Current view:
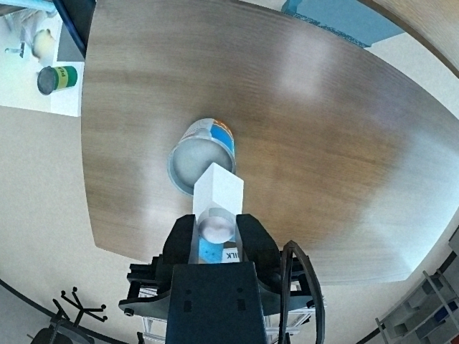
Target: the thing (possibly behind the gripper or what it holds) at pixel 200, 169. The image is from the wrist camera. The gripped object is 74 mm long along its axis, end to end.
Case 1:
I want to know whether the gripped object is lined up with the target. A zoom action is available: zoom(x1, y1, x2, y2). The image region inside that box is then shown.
zoom(130, 50, 310, 230)
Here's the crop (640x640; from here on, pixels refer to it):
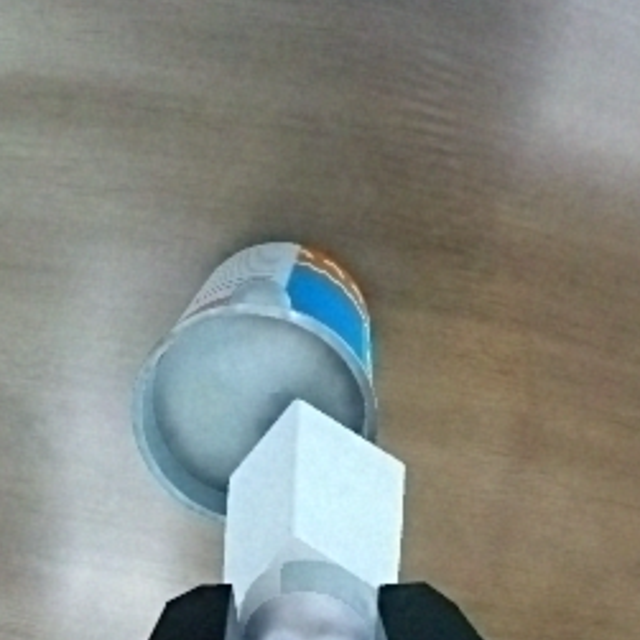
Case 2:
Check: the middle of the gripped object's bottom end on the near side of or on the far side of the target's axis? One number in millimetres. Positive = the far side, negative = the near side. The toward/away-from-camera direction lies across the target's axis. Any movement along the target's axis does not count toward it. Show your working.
Leading end at (318, 473), target at (252, 423)
Gap along the axis ≈ 1.5 mm
Pushed straight in, it lands at (318, 471)
Its miss has a component of 34.4 px to the far side
Scale that way ≈ 3.31 px/mm
Offset = 34.4 / 3.31 = 10.4 mm
=> 10.4
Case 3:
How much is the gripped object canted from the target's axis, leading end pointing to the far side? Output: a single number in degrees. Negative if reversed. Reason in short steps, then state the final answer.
If it were straight, the gripped object would be seen about 29° from end-on
It's seen about 28° from end-on
Its tail end leans 29 - 28 = 1° to the near side, so its leading end points to the far side
=> 1
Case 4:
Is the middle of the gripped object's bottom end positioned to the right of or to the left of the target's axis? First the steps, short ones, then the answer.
Leading end at (318, 473), target at (252, 423)
Gap along the axis ≈ 1.5 mm
Pushed straight in, it lands at (318, 471)
Its miss has a component of 73.2 px right
Scale that way ≈ 3.71 px/mm
Offset = 73.2 / 3.71 = 19.7 mm
=> Right
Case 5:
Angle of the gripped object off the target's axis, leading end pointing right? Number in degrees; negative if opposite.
0
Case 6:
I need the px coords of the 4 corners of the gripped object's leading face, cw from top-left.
(295, 390), (409, 467), (338, 548), (228, 479)
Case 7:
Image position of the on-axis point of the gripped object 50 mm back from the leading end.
(307, 582)
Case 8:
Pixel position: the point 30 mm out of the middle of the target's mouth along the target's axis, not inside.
(237, 478)
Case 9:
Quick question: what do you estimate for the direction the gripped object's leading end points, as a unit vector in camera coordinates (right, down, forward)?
[0.00, -0.42, 0.91]
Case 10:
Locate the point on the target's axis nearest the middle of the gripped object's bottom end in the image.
(251, 426)
